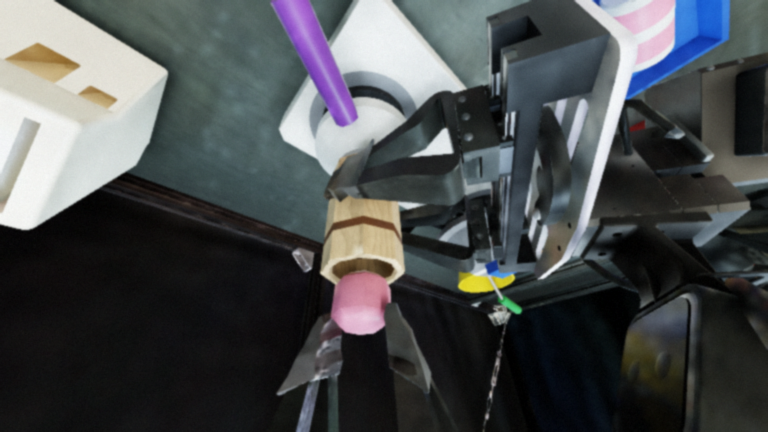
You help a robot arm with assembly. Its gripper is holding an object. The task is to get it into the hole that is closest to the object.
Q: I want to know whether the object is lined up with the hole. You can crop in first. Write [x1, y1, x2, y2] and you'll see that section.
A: [310, 220, 420, 330]
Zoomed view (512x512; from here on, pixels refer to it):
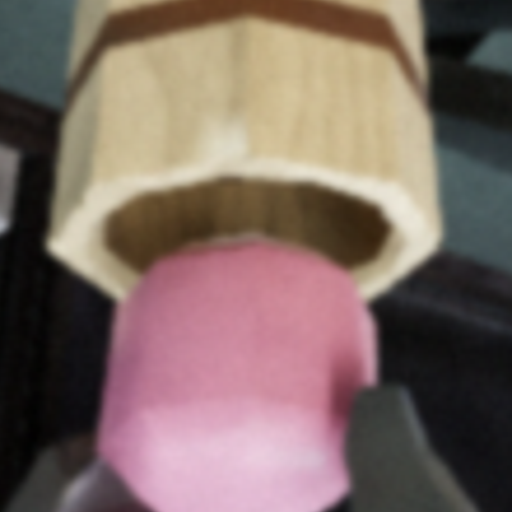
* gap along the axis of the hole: 2.7 mm
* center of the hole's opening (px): (247, 249)

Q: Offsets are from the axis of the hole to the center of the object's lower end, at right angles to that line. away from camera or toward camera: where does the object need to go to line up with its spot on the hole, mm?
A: toward camera, 2.0 mm

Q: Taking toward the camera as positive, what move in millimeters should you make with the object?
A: 2.0 mm
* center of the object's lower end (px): (248, 278)

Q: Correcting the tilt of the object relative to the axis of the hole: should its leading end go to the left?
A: yes

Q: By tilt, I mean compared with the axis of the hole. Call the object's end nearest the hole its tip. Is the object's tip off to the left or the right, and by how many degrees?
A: The right, 2.2°
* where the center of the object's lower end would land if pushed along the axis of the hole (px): (248, 256)

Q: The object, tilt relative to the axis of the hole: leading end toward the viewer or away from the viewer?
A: away

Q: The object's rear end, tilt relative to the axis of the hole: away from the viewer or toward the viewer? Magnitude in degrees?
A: toward, 6.8°
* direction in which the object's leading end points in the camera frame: [-0.01, -0.72, 0.69]
